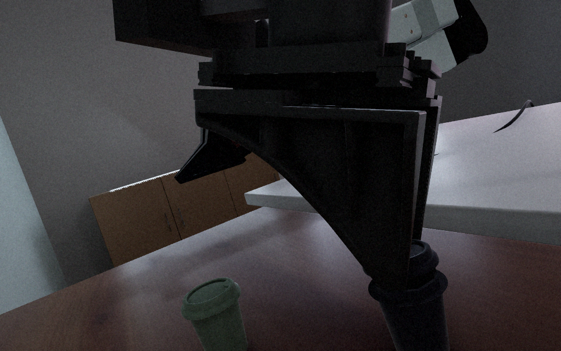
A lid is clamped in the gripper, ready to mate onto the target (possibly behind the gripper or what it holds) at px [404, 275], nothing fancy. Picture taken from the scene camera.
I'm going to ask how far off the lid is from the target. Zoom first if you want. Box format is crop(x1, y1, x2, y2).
crop(340, 210, 470, 340)
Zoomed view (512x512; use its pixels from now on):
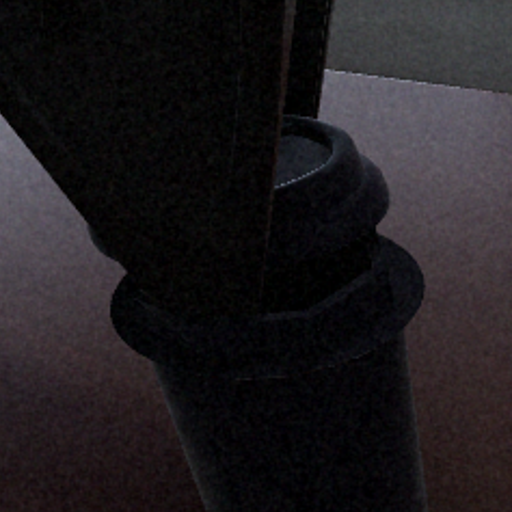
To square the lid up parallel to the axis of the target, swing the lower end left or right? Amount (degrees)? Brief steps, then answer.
Lower end at [233, 211]
10 mm back along its center line: [216, 135]
If it were straight, that would be at [215, 137]
The difference has a component of 1.5 px right
At about 8.39 px/mm, that's 1.5 / 8.39 = 0.2 mm
Its rear end leans asin(0.2 / 10) = 1° that way, so its lower end points left
Final answer: Right, 1°
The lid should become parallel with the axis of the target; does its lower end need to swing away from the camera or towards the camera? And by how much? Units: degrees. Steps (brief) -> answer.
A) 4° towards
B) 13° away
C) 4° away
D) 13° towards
If it were straight, the lid would be seen about 64° from end-on
It's seen about 68° from end-on
Its rear end leans 68 - 64 = 4° away from the camera, so its lower end points towards the camera
Final answer: C
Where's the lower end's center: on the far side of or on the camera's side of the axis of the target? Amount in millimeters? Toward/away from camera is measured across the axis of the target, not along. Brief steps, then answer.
Lower end at [233, 211], target at [251, 256]
Gap along the axis ≈ 1.7 mm
Pushed straight on, it lands at [237, 224]
Its miss has a component of 33.9 px away from the camera
Scale that way ≈ 3.98 px/mm
Offset = 33.9 / 3.98 = 8.5 mm
Final answer: Far side, 8.5 mm
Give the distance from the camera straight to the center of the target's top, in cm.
17.1 cm
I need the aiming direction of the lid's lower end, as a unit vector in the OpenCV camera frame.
[0.24, 0.97, 0.06]
